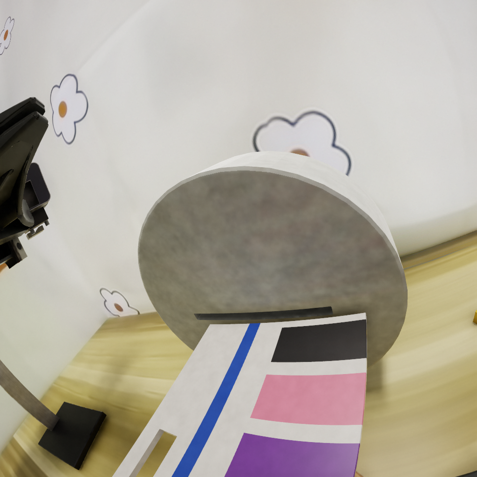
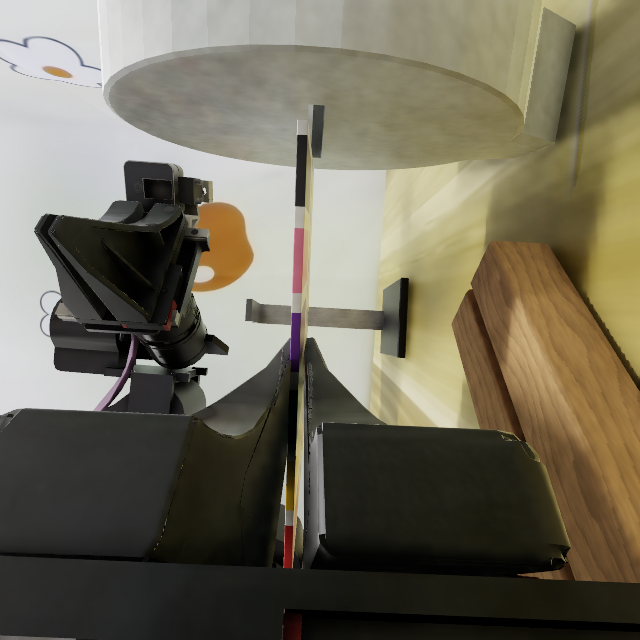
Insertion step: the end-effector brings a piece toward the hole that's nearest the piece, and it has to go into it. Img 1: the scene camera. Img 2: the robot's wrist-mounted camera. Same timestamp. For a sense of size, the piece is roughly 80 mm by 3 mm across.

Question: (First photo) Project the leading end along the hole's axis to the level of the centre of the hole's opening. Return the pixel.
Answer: [283, 310]
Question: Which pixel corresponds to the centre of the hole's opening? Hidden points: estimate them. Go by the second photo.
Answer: [316, 138]
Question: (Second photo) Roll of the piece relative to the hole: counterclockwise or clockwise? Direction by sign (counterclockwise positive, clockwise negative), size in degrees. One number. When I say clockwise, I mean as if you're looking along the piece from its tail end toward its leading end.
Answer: +1
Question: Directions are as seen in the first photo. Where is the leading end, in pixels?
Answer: [279, 323]
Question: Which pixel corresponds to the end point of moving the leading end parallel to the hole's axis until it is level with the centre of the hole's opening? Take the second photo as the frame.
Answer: [309, 125]
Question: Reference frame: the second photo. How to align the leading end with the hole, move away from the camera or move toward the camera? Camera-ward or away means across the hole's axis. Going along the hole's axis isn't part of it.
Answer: away
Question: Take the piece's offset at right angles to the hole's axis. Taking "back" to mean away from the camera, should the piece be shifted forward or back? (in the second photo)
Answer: back
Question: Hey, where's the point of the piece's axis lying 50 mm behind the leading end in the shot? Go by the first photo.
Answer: [242, 422]
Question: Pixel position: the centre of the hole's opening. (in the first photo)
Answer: [254, 316]
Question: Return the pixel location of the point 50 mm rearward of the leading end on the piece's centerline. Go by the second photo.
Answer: [303, 284]
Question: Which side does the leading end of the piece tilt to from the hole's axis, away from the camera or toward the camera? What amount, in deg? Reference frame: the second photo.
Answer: away, 1°
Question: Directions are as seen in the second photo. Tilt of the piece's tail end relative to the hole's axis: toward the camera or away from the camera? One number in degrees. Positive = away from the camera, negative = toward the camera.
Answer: -1
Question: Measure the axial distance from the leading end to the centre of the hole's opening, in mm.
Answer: 9.0 mm
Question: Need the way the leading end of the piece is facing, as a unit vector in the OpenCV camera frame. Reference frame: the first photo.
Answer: [0.35, -0.48, 0.81]
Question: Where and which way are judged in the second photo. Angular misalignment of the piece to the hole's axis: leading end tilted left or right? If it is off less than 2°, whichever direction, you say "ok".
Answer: ok
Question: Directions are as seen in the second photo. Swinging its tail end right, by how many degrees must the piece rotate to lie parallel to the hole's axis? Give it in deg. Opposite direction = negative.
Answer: -1
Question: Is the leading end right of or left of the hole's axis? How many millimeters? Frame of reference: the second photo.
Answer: left, 3.0 mm
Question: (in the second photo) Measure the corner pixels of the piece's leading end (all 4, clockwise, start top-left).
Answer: [297, 119], [308, 119], [314, 170], [307, 170]
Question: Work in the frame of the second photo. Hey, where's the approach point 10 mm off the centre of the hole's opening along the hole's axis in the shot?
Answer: [314, 163]
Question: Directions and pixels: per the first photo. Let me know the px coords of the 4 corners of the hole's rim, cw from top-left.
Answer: [193, 313], [331, 306], [333, 314], [197, 319]
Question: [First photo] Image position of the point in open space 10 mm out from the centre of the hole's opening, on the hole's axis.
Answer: [248, 329]
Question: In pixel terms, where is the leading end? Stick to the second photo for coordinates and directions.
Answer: [308, 151]
